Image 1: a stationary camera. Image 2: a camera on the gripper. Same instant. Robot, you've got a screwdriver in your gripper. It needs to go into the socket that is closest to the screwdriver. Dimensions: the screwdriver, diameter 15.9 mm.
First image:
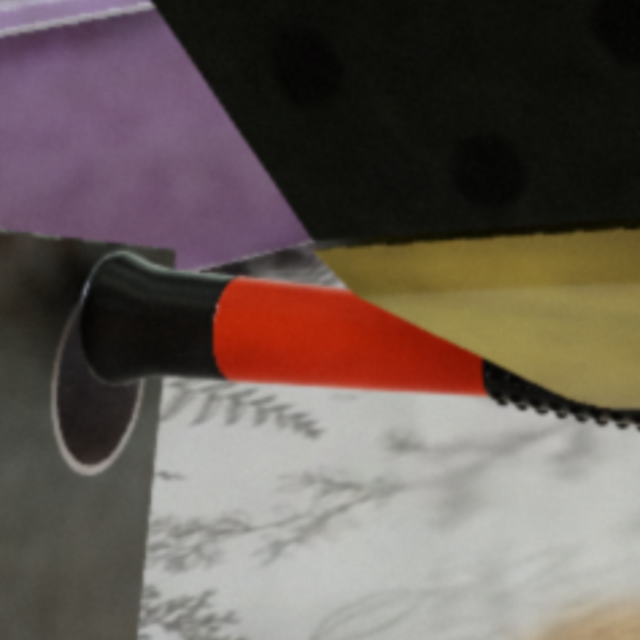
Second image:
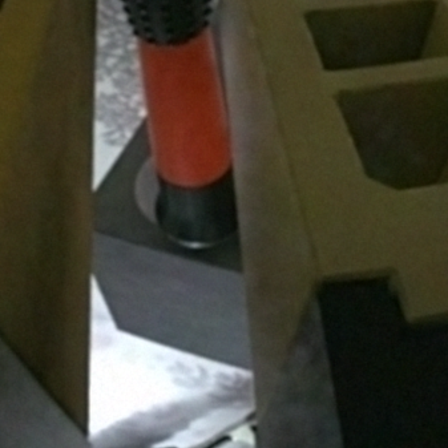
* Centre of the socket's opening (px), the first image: (101, 378)
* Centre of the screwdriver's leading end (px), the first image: (108, 317)
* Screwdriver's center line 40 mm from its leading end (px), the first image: (425, 346)
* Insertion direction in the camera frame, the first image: [-0.95, -0.14, 0.29]
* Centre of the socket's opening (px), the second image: (201, 181)
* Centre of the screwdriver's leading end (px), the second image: (202, 211)
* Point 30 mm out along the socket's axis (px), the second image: (177, 69)
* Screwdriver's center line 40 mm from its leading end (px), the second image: (177, 62)
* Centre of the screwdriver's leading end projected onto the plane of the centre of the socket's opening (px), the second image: (203, 218)
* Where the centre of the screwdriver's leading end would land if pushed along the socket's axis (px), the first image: (92, 315)

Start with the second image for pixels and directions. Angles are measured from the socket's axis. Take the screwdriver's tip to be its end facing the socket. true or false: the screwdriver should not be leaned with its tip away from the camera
true

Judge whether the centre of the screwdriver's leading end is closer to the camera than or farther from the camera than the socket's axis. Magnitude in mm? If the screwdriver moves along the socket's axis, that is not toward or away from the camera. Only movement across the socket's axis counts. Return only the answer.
Closer, 8.4 mm

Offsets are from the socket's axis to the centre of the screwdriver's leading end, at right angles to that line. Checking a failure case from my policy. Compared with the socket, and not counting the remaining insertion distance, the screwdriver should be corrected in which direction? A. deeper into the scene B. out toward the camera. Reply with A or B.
A
